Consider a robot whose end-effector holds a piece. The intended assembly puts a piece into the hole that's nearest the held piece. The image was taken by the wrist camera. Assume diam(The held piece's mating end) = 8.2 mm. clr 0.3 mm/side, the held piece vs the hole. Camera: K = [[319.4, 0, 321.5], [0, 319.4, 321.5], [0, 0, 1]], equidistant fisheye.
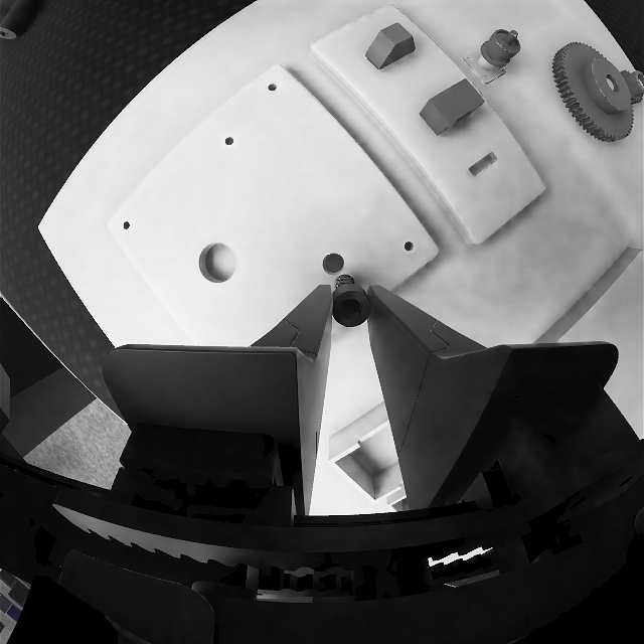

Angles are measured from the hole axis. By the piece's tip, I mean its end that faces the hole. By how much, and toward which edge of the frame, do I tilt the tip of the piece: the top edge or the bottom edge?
10° toward the bottom edge
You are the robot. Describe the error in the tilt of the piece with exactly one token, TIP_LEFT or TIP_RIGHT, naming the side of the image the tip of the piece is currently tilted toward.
TIP_LEFT
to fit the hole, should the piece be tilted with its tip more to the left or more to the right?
right
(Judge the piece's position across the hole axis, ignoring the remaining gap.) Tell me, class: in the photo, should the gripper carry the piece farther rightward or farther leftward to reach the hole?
It should carry it farther leftward.
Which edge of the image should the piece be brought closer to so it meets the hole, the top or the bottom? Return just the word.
top
